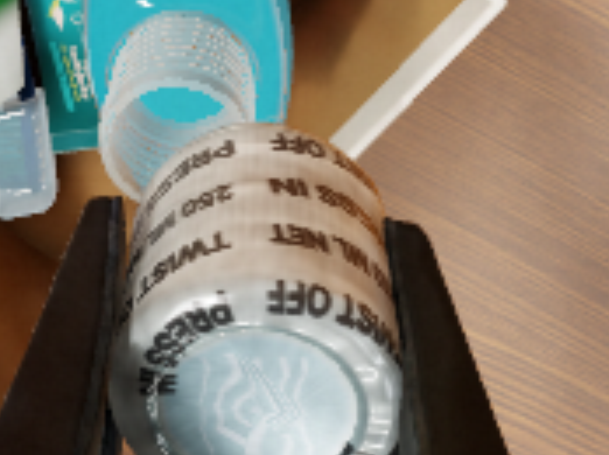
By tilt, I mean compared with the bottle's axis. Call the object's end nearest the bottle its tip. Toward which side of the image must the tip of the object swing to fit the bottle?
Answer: Left
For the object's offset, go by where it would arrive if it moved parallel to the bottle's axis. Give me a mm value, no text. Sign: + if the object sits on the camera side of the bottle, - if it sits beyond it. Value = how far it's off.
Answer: 2.1
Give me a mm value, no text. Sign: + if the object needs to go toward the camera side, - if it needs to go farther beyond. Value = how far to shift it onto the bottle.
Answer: -2.1
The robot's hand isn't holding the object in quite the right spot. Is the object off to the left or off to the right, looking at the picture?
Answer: It's off to the right.
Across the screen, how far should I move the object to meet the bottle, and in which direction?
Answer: 12.6 mm to the left
